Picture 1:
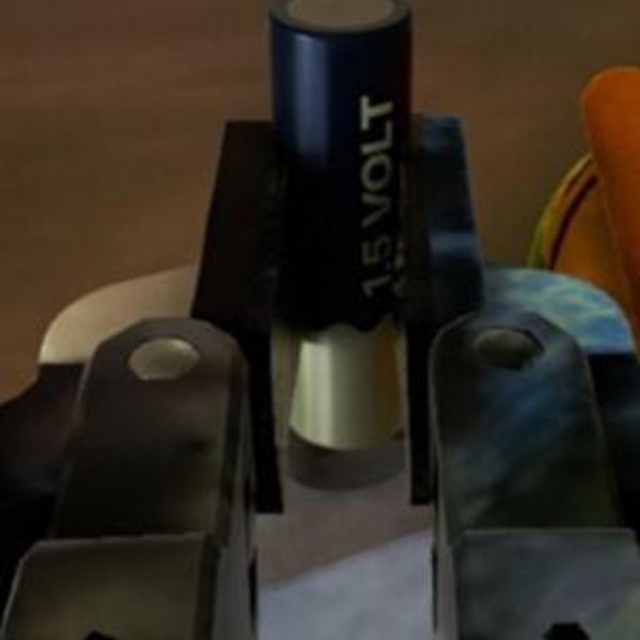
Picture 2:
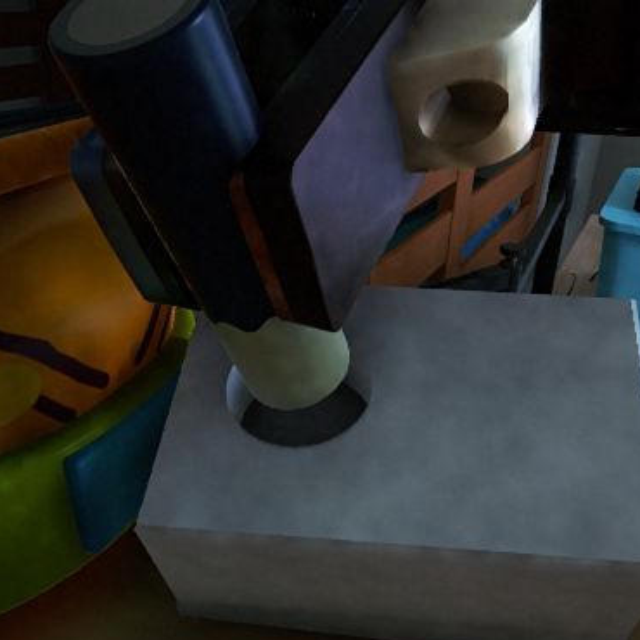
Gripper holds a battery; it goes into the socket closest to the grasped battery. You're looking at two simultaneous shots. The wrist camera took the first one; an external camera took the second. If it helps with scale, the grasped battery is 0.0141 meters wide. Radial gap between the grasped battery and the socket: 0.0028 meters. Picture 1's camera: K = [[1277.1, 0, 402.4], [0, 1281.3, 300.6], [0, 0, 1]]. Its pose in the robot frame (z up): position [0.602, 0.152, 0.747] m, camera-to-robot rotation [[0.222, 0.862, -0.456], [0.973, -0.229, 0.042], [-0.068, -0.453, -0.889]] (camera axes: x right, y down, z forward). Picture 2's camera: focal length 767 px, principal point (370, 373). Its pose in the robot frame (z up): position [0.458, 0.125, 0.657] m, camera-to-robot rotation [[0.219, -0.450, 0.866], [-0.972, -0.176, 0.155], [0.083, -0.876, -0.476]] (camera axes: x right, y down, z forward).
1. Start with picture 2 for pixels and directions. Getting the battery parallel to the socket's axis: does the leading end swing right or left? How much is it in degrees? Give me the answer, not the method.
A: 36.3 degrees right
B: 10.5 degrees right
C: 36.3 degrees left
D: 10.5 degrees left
D
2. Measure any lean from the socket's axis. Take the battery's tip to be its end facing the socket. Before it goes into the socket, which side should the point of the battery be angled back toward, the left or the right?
It should be angled back toward the left.
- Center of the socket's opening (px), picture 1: (352, 430)
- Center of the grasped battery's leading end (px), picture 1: (347, 420)
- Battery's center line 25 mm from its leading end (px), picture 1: (344, 236)
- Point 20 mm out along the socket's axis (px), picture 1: (319, 298)
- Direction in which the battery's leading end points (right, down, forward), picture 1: [-0.01, 0.84, 0.55]
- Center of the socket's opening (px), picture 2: (299, 384)
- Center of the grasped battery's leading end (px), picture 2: (300, 371)
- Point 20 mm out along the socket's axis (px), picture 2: (282, 280)
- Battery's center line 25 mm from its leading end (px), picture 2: (236, 235)
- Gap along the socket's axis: 2.2 mm
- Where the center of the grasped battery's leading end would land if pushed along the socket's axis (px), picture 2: (302, 381)
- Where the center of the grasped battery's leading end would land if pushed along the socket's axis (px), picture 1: (351, 434)
